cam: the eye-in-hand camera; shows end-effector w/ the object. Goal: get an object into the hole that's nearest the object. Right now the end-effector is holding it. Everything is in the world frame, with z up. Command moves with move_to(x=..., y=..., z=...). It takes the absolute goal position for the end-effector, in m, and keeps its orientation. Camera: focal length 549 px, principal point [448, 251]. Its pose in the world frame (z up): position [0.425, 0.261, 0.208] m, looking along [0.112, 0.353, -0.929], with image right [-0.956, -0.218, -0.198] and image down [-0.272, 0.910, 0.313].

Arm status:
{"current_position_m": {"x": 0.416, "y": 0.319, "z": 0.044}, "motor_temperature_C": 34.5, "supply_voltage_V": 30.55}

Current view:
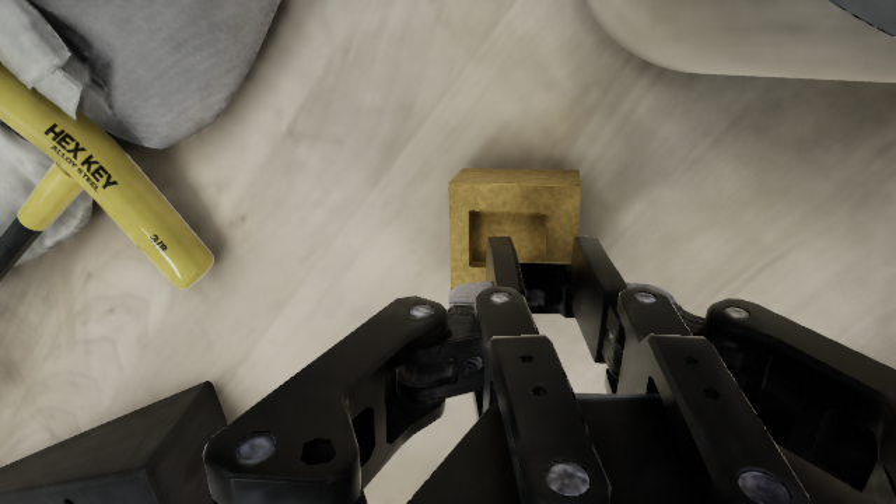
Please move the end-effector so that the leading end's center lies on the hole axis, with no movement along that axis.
move_to(x=0.429, y=0.311, z=0.044)

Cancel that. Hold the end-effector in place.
move_to(x=0.416, y=0.319, z=0.044)
